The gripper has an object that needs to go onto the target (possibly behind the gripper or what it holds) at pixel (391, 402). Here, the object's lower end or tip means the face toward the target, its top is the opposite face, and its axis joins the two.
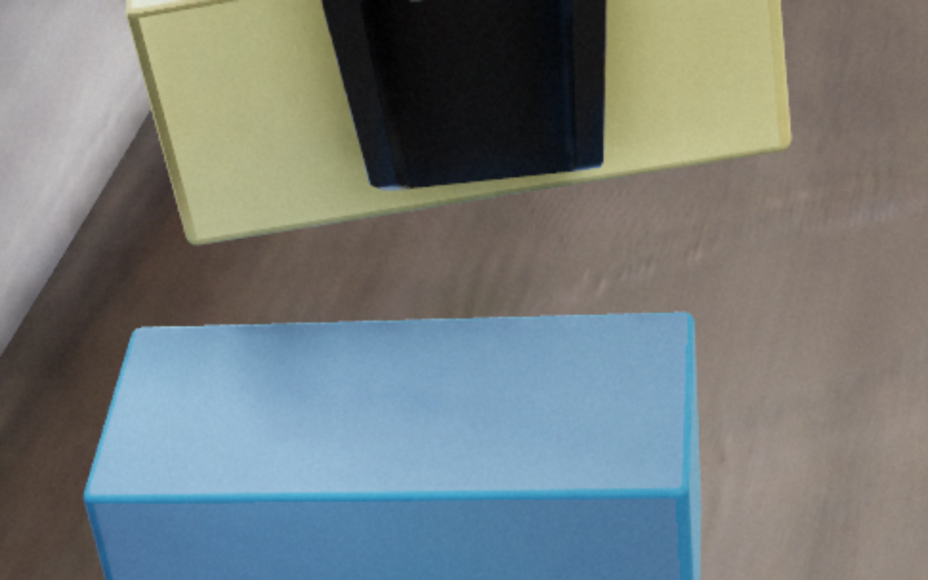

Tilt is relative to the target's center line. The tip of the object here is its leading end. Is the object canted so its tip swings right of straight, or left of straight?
Right

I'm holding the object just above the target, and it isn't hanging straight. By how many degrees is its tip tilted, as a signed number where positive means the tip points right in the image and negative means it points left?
3°

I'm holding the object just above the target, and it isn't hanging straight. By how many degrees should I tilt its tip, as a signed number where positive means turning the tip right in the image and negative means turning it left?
-3°

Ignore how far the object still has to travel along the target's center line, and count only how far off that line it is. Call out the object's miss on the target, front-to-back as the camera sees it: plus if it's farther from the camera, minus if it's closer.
+23.8 mm

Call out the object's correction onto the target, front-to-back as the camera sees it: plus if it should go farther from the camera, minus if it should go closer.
-23.8 mm

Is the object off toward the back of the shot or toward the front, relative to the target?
Toward the back

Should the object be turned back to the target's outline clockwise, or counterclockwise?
clockwise

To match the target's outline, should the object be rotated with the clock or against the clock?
with

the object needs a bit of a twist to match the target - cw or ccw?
cw

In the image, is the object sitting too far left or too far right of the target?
Right
